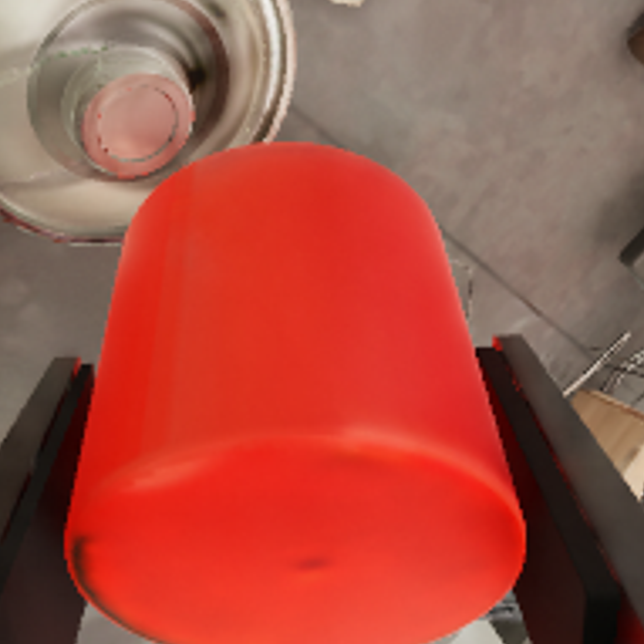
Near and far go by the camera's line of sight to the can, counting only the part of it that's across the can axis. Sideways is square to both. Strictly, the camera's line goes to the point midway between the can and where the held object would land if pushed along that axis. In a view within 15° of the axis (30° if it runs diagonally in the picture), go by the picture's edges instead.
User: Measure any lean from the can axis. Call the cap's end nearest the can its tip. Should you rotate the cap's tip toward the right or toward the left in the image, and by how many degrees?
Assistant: Toward the left, 24°

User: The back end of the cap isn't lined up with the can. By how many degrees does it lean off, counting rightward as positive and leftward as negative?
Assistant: -24°

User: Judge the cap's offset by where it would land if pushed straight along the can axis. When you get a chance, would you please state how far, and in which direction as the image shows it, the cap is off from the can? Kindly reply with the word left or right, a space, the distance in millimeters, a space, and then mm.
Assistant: right 4 mm

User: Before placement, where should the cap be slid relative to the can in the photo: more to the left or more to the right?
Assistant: It should be slid more to the left.

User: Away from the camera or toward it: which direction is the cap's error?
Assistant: Away from the camera.

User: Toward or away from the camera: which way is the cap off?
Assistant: Away from the camera
